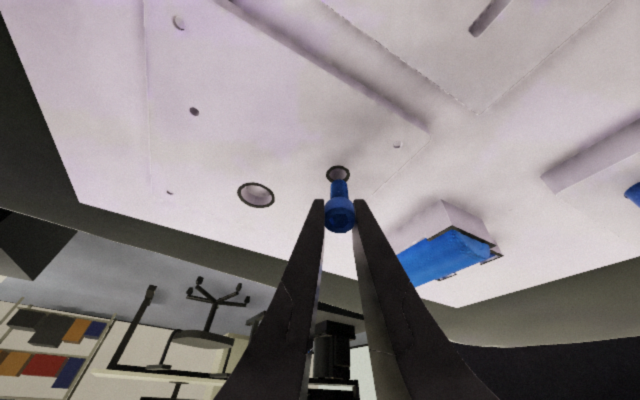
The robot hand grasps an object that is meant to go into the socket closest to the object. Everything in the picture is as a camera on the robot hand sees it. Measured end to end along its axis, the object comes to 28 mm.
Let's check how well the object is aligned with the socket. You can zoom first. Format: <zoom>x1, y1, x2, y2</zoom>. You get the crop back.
<zoom>310, 140, 420, 250</zoom>
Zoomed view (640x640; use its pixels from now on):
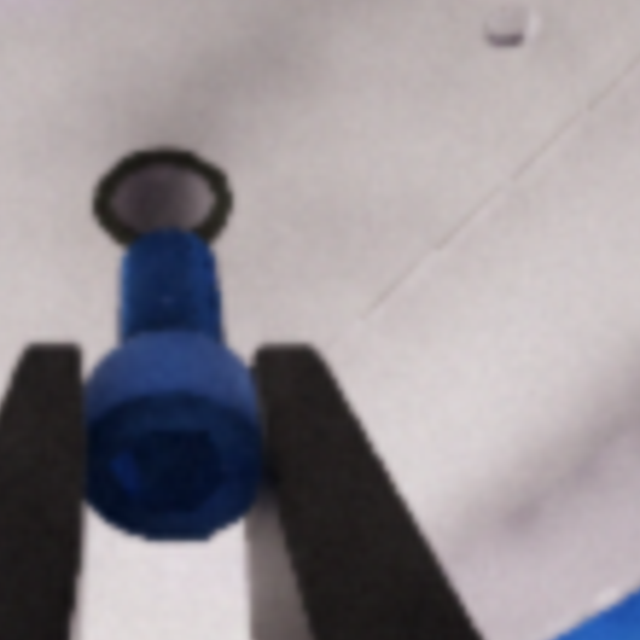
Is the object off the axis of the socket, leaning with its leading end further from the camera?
Yes
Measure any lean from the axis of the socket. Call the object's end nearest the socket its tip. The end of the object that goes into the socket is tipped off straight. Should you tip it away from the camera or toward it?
toward
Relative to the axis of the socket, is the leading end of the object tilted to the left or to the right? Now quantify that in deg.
0°
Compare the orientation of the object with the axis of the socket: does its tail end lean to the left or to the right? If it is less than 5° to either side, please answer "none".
none
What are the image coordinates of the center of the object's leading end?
(168, 269)
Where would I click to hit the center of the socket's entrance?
(162, 204)
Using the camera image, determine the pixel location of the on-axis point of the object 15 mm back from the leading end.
(170, 366)
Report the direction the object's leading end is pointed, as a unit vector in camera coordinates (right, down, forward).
[0.06, -0.53, 0.85]
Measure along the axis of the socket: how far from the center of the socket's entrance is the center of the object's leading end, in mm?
8 mm
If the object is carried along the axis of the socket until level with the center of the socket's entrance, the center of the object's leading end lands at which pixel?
(167, 205)
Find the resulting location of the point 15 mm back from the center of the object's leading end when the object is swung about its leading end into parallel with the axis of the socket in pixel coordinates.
(170, 408)
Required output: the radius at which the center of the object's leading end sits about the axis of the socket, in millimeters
0 mm
